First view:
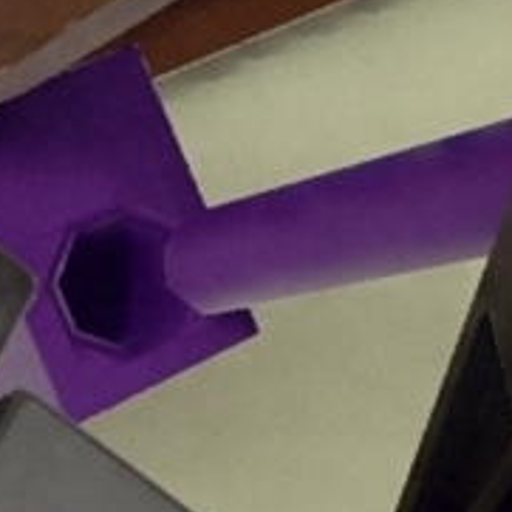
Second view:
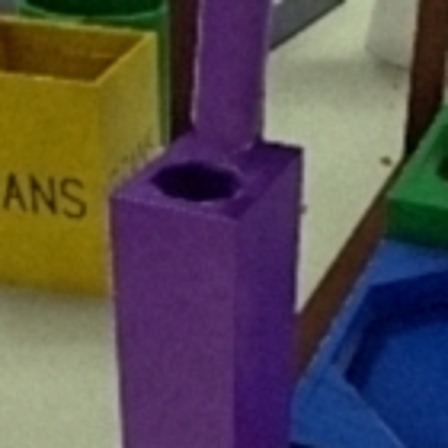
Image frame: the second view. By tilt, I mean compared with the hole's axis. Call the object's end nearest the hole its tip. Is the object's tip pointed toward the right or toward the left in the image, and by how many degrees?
Toward the left, 4°
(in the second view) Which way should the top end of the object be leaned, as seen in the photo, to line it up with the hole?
Left
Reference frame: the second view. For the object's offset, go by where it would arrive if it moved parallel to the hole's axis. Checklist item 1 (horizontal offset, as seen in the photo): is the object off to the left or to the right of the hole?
Right
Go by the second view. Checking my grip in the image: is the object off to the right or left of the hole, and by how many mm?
Right, 4 mm
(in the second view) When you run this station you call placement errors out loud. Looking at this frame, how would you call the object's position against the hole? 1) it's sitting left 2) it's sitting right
2
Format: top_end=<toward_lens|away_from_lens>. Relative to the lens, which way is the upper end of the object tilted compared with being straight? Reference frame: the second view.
top_end=toward_lens
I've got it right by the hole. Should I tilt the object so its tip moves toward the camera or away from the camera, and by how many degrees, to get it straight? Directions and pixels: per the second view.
Tip toward the camera, 4°
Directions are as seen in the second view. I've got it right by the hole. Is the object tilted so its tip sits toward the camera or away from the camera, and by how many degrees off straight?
Tip away from the camera, 4°
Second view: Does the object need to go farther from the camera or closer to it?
Farther from the camera, by 3 mm.
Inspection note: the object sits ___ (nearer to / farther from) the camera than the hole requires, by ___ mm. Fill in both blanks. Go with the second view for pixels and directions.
Nearer to, 3 mm
